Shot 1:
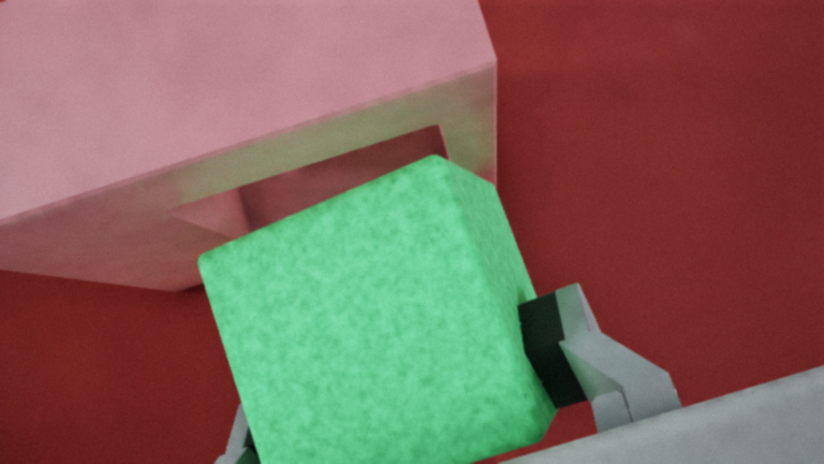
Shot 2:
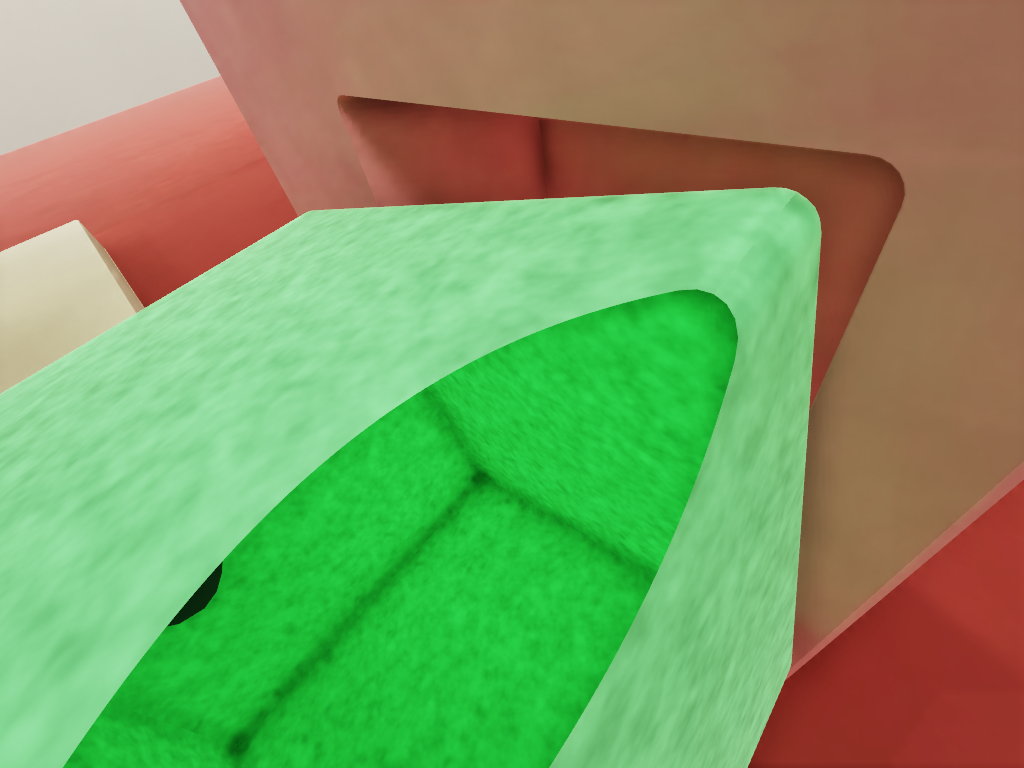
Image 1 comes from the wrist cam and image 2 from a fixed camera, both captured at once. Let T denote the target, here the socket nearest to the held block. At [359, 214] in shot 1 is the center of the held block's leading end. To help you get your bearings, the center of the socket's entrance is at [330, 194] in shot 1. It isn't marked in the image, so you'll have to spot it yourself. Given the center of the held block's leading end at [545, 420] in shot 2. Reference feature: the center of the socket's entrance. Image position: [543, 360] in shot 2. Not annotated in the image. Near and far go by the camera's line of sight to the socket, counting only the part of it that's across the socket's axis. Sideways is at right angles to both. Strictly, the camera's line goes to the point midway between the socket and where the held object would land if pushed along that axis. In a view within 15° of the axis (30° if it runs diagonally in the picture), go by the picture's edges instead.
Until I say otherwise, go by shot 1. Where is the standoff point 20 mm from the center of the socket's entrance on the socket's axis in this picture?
[353, 277]
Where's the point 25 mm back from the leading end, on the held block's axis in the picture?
[394, 314]
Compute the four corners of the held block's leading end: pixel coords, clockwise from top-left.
[191, 256], [437, 149], [493, 180], [307, 257]
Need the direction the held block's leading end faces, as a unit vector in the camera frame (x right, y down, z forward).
[-0.34, -0.93, 0.14]
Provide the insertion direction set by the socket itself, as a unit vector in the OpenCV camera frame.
[-0.28, -0.95, 0.16]
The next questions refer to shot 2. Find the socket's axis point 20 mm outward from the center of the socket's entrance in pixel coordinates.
[424, 465]
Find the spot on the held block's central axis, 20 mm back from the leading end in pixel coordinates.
[427, 551]
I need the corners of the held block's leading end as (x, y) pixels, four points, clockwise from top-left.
[315, 205], [836, 168], [795, 656], [483, 473]
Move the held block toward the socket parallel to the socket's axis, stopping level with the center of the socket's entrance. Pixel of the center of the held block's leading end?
[574, 392]
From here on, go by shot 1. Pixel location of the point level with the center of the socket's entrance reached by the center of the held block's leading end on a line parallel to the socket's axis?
[352, 191]
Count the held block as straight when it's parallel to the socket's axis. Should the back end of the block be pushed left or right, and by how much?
Left, 3.5°
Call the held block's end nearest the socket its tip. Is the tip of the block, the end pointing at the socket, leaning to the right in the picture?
No
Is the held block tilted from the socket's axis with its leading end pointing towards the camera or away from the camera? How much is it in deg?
1.0° towards
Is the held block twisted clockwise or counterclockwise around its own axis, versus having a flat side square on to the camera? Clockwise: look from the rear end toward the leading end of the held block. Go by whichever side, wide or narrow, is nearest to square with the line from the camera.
Counterclockwise
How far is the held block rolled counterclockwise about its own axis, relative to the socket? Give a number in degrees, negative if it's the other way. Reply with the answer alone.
11.7
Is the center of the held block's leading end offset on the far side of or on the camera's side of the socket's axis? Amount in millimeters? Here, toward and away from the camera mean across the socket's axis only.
2 mm to the far side
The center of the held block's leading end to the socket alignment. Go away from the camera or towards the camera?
Towards
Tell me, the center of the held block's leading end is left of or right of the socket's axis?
Right
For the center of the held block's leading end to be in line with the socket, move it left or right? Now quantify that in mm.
5 mm left
